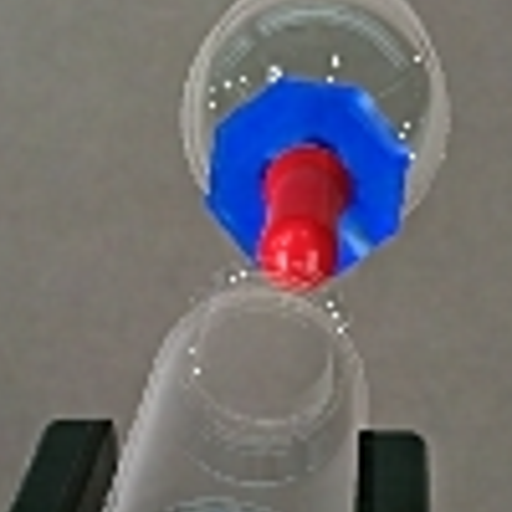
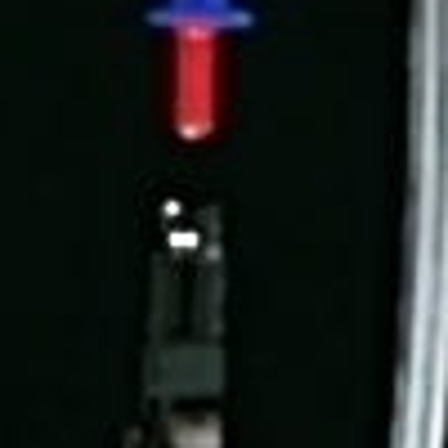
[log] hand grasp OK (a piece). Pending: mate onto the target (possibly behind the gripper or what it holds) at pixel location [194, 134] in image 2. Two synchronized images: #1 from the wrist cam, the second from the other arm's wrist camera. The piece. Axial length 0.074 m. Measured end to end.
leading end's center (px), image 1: (268, 335)
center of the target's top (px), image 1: (297, 262)
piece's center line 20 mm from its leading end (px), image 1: (257, 395)
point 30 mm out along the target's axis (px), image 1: (287, 334)
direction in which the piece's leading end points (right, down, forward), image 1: [0.02, -0.20, 0.98]
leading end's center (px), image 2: (190, 206)
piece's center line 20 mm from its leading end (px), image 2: (188, 258)
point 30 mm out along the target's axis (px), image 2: (192, 213)
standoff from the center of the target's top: 27.2 mm
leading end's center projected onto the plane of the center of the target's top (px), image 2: (192, 134)
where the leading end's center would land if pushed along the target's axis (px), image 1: (279, 271)

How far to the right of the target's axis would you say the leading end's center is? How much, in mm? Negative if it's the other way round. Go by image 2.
-0.7

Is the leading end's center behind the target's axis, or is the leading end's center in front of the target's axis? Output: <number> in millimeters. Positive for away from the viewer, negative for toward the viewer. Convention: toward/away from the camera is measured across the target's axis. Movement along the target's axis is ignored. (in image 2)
-3.0

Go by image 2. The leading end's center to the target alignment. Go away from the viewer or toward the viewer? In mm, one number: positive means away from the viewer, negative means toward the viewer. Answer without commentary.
3.0

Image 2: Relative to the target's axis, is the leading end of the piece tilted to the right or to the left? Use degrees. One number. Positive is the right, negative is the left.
0

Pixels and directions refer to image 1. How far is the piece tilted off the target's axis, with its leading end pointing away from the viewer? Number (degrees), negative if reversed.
0
